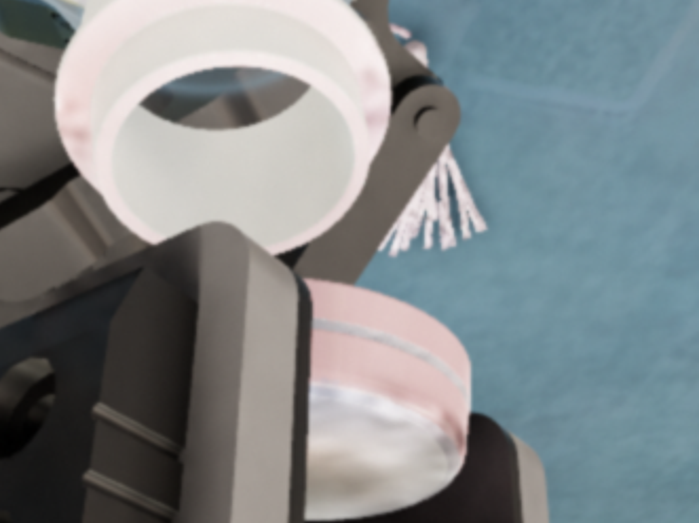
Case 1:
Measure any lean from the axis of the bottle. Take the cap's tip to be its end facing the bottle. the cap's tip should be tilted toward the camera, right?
no
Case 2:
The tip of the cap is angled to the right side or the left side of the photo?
It is angled to the right side.
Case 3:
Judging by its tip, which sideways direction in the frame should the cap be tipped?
Left
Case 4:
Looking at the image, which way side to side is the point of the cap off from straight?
Right
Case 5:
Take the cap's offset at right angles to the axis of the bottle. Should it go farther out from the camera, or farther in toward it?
Farther in toward the camera, 3.8 mm.
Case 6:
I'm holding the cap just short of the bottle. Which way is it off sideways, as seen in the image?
Right.
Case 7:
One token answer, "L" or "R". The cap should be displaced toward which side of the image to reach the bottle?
L
